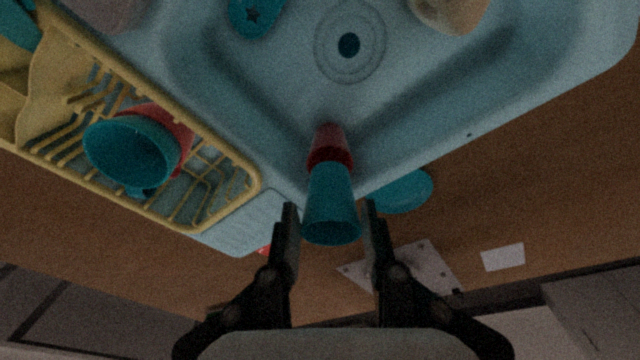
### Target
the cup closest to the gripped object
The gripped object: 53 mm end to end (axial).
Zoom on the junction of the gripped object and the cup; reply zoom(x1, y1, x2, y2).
zoom(220, 110, 370, 260)
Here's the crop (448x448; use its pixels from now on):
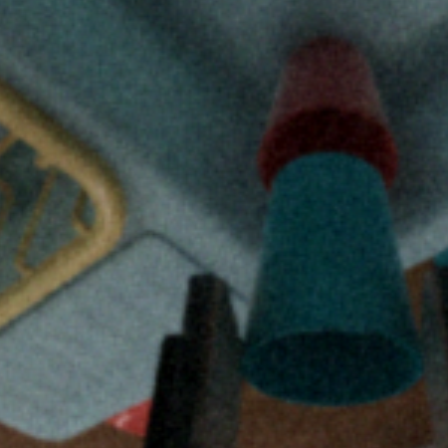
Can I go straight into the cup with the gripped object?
Not yet. Swing the gripped object's rear end 10 degrees toward the camera, pivoting on its leading end. Move the gripped object 2.5 mm away from the camera. Then slide it straight in.
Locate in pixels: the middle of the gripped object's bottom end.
(327, 190)
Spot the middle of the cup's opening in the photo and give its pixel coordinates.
(327, 165)
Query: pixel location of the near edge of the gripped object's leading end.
(327, 151)
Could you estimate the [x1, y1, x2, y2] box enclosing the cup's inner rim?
[261, 108, 393, 214]
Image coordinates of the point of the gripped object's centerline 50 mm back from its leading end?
(330, 357)
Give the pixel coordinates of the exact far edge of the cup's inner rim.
(328, 215)
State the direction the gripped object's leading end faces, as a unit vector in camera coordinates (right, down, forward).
[0.01, -0.78, 0.62]
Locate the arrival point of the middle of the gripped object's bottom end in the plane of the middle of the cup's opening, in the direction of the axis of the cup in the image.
(327, 158)
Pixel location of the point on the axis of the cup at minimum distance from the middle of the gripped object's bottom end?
(327, 197)
